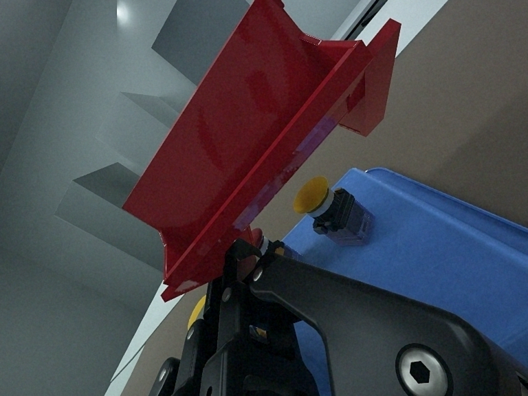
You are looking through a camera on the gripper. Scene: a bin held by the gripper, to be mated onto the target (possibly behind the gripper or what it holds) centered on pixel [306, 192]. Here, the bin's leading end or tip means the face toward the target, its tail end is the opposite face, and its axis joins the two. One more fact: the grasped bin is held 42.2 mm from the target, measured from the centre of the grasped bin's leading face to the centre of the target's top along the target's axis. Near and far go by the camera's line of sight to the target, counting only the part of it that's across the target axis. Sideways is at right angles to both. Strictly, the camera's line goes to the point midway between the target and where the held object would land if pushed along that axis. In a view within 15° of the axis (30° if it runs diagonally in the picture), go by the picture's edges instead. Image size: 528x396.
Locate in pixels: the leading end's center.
(274, 158)

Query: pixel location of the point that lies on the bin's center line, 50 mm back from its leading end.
(224, 119)

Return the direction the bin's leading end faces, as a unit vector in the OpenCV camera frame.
[0.74, 0.47, 0.47]

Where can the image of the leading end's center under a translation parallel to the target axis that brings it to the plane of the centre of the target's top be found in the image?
(310, 187)

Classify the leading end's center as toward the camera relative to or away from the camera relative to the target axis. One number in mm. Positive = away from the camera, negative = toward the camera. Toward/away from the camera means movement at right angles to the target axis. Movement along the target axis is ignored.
-0.1

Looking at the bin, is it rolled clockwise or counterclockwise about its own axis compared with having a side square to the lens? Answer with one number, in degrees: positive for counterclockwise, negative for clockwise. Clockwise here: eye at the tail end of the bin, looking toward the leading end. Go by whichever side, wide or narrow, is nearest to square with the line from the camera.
-6.1

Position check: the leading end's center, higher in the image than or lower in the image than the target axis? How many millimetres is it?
Higher, 4.9 mm

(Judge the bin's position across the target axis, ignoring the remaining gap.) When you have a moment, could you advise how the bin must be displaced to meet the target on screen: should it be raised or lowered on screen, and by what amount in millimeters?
Lowered, 4.9 mm

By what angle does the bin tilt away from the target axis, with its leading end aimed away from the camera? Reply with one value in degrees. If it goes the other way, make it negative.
12.7

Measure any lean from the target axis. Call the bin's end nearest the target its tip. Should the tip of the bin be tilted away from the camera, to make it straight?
No

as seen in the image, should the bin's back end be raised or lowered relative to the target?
it should be raised.

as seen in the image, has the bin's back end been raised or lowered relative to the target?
it's been lowered.
